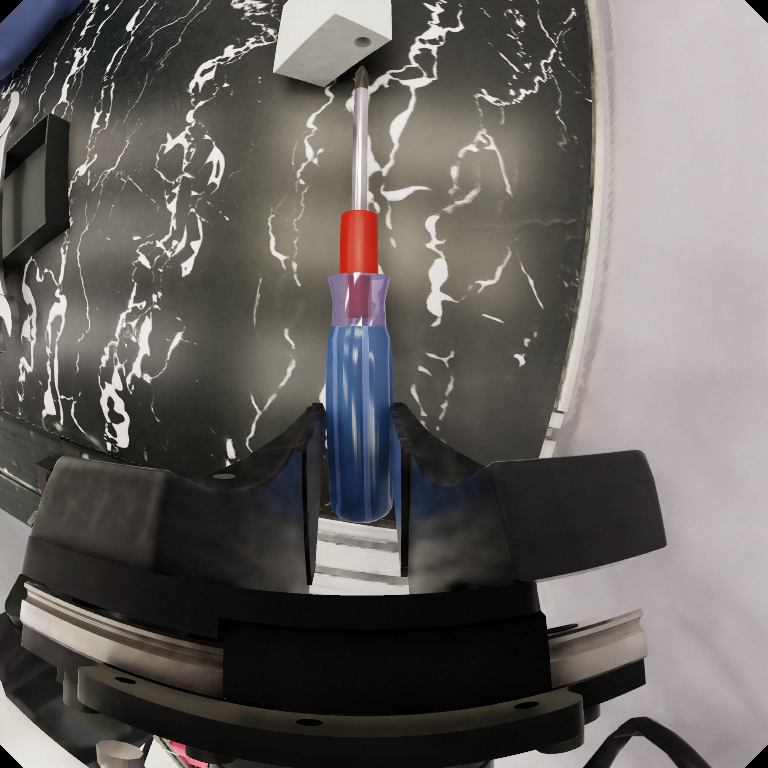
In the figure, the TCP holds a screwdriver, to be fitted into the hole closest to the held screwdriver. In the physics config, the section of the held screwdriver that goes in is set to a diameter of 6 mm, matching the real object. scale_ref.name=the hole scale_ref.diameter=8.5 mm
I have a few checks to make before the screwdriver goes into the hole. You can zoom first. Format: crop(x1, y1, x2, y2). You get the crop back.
crop(320, 10, 430, 120)
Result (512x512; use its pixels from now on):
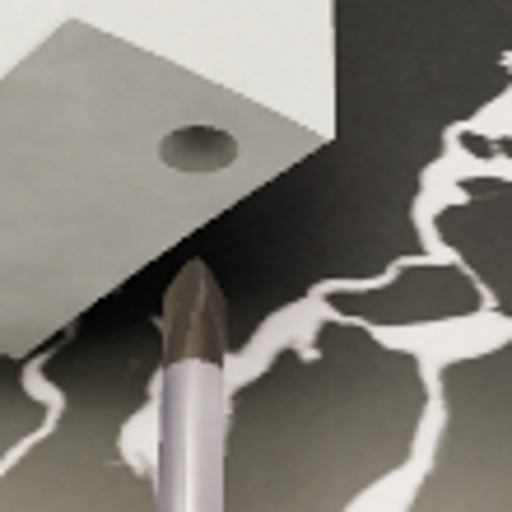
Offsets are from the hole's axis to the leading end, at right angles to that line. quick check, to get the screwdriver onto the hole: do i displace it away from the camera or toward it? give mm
away from the camera, 2.6 mm
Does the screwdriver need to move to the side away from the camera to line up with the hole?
Yes
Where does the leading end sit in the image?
(196, 261)
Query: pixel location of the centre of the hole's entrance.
(198, 150)
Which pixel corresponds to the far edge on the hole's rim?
(197, 173)
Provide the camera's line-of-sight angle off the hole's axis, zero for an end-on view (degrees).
48
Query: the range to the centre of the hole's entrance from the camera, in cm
20.0 cm
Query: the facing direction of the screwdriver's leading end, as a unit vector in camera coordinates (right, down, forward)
[0.00, -0.99, -0.16]
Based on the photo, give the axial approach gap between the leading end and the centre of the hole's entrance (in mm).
18.7
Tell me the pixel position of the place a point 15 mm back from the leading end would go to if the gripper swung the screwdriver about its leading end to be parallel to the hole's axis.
(194, 373)
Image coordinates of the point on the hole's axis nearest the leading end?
(195, 275)
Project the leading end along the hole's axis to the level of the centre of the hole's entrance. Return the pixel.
(199, 135)
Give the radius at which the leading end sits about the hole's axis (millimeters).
2.6
